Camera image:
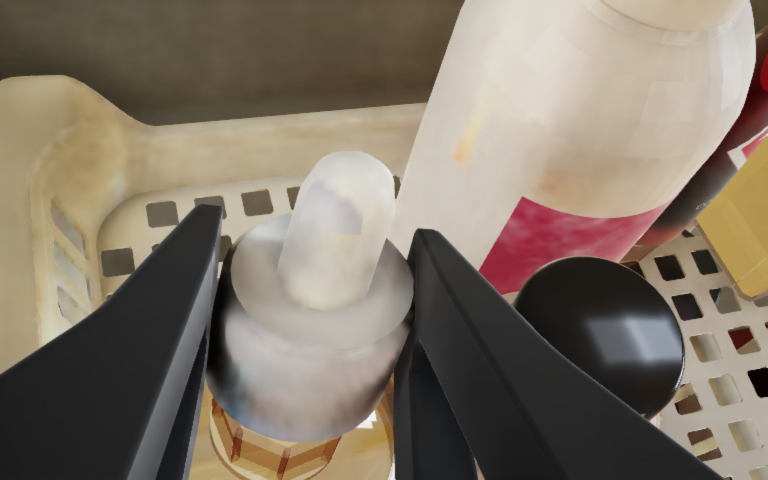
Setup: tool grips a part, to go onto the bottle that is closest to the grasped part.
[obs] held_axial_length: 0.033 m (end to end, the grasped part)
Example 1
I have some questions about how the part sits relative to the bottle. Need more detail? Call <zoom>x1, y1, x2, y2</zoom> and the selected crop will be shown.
<zoom>20, 60, 440, 480</zoom>
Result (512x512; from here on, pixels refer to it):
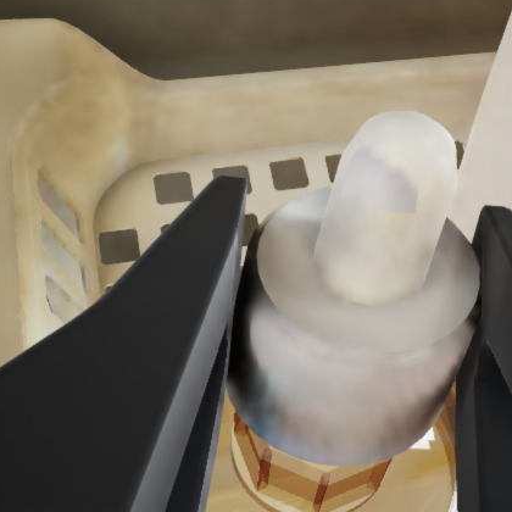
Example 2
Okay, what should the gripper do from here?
Swing the part's rear end 15 degrees nearer to the camera, pivoting on its lower end. Move the part 1.5 mm nearer to the camera. Then guide it straight on.
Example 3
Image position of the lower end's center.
(338, 366)
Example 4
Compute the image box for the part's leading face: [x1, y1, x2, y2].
[222, 281, 448, 466]
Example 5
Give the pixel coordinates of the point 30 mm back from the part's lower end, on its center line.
(381, 163)
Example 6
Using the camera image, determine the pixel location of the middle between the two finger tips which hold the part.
(358, 237)
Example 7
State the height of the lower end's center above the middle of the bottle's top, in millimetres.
5.5 mm
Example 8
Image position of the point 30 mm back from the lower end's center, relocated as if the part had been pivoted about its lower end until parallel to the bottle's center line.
(372, 233)
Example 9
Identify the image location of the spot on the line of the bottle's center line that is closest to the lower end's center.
(330, 378)
